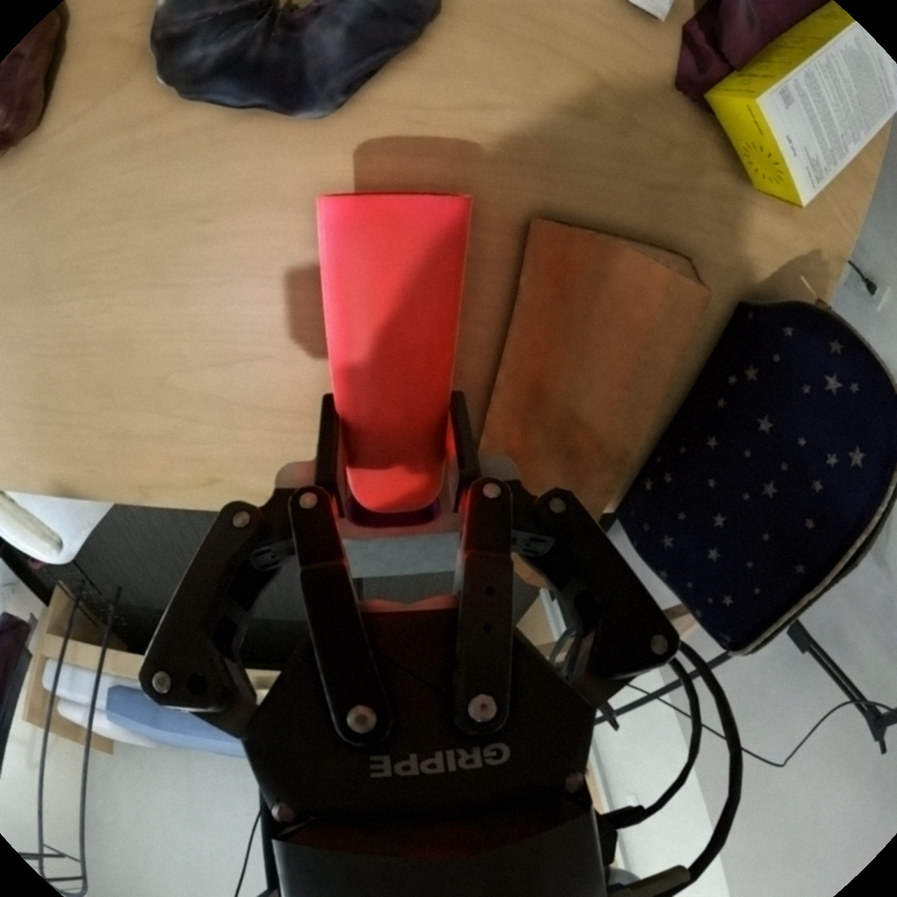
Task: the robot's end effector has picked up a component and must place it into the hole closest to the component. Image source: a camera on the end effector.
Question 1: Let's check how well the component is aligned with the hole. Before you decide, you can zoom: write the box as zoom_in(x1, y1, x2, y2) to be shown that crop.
zoom_in(160, 120, 660, 620)
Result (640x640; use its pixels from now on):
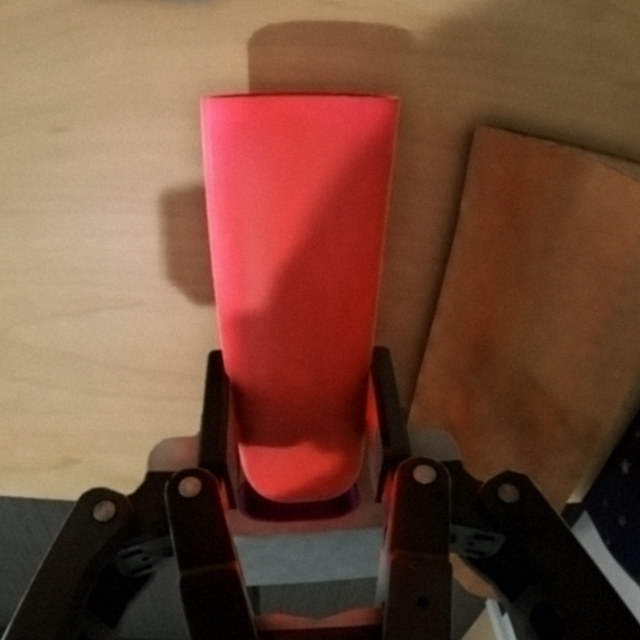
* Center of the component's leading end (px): (304, 490)
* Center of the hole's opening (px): (298, 495)
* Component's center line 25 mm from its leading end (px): (302, 429)
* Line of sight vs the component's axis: 44°
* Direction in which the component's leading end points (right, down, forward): [-0.06, 0.79, 0.61]
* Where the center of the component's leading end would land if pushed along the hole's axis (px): (304, 495)
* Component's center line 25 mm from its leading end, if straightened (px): (305, 434)
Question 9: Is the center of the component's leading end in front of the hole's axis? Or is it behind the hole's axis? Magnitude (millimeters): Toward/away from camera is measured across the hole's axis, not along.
0.0 mm
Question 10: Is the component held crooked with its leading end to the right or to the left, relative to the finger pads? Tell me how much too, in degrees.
1° right
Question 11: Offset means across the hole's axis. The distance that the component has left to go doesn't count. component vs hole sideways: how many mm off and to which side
2.0 mm, right
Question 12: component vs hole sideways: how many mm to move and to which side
2.0 mm, left
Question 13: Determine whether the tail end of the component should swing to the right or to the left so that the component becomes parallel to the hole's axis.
Right
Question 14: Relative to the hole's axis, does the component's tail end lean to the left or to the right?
Left
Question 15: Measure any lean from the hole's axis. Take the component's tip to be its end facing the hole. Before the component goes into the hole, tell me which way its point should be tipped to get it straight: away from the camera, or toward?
Away
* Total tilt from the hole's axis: 5°
